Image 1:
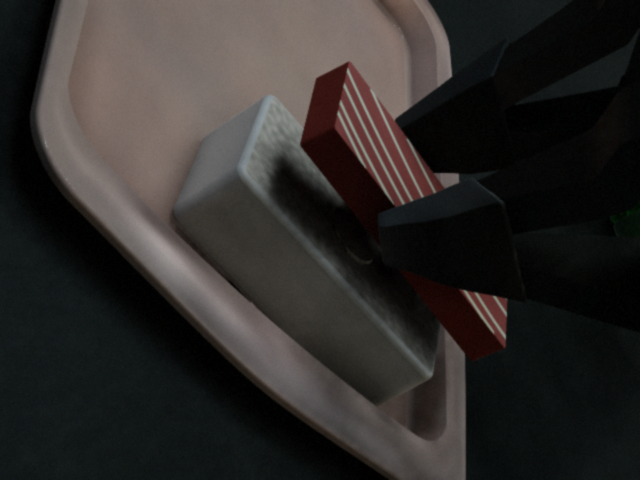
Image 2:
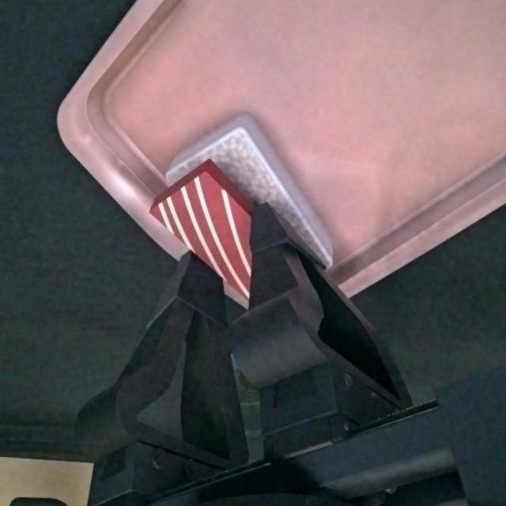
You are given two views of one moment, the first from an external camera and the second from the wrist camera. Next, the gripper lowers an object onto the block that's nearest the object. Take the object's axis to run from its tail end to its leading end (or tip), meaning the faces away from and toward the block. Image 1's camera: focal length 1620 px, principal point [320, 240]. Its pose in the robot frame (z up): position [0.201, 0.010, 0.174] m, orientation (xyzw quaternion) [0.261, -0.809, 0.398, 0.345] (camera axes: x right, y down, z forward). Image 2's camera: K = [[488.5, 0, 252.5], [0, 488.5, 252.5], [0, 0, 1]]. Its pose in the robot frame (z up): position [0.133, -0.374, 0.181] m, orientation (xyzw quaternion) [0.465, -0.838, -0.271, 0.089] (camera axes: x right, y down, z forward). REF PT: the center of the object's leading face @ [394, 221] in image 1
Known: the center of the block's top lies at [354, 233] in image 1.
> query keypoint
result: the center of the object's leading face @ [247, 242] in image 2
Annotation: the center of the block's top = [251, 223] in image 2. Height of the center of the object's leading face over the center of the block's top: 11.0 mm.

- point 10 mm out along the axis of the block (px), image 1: [387, 213]
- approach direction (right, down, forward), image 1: [-0.77, 0.46, 0.45]
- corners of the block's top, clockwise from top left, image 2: [163, 176], [240, 127], [334, 266], [260, 300]
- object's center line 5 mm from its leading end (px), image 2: [245, 250]
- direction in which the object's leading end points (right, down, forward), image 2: [0.07, -0.62, 0.78]
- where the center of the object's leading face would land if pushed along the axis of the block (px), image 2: [250, 228]
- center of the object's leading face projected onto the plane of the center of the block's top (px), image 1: [357, 243]
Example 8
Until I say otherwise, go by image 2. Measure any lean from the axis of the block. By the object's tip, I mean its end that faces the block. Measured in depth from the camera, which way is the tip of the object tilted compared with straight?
Toward the camera
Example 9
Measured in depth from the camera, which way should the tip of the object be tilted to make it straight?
Away from the camera
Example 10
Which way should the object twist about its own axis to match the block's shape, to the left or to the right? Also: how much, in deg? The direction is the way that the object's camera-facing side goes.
right, 6°
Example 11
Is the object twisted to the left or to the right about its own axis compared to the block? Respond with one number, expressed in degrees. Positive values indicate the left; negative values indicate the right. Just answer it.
6
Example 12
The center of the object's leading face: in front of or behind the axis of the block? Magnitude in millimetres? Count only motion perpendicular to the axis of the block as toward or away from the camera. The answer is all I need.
behind, 2.7 mm
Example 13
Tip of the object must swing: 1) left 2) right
2
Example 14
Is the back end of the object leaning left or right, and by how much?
Right, 3°
